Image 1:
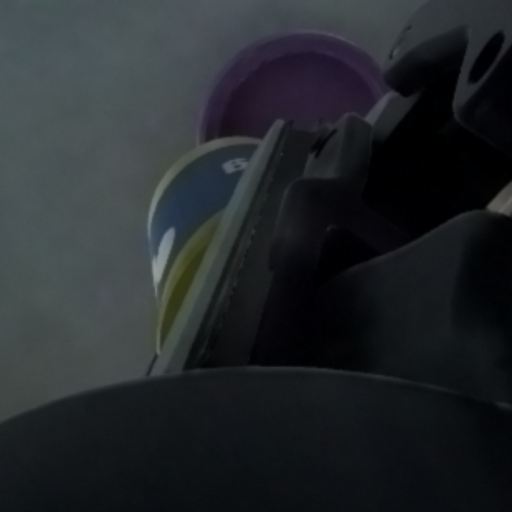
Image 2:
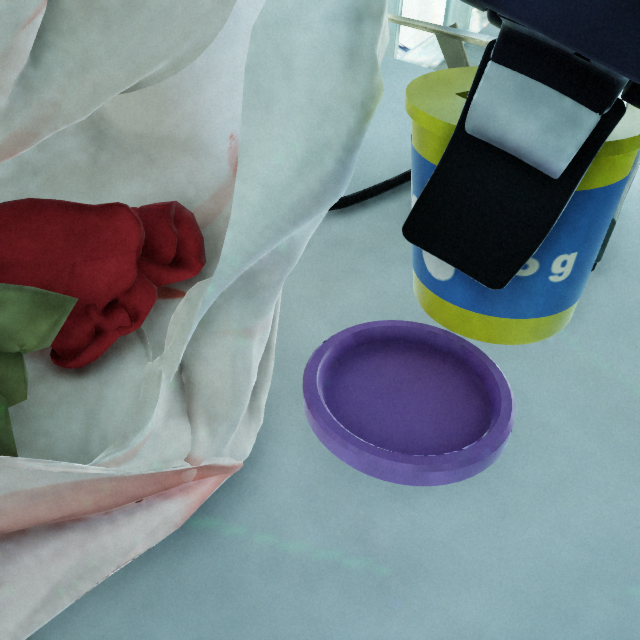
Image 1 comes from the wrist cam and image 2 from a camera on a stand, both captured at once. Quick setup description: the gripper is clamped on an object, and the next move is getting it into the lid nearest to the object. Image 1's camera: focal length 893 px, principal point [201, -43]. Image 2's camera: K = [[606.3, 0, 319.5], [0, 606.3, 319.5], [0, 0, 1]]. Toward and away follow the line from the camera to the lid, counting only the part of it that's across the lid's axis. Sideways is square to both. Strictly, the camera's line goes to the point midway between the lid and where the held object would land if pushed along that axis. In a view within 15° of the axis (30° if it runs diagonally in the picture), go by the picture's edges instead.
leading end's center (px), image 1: [231, 218]
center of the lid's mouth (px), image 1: [305, 140]
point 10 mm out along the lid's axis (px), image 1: [316, 154]
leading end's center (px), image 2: [490, 297]
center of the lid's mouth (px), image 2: [408, 382]
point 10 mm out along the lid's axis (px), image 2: [413, 350]
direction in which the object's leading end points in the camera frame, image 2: [-0.02, 0.80, 0.60]
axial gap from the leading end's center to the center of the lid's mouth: 16.4 mm
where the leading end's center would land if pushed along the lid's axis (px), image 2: [476, 349]
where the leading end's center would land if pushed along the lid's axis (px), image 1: [219, 189]
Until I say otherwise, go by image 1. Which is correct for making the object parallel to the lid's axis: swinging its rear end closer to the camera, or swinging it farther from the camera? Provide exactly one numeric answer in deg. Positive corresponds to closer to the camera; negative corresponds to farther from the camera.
1.2
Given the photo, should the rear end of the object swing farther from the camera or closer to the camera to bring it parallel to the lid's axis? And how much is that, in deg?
1.2° closer
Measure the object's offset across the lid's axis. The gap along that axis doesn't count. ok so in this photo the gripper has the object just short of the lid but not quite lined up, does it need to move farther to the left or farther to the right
farther to the right
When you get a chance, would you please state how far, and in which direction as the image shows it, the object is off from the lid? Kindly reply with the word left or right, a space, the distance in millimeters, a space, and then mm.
left 23.5 mm
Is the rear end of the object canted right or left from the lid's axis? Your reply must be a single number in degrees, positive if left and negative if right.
-0.9
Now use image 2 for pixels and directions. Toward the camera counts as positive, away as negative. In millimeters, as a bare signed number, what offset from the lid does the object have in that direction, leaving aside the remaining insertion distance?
-18.6
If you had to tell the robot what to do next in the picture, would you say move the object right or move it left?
I'd say move it left.
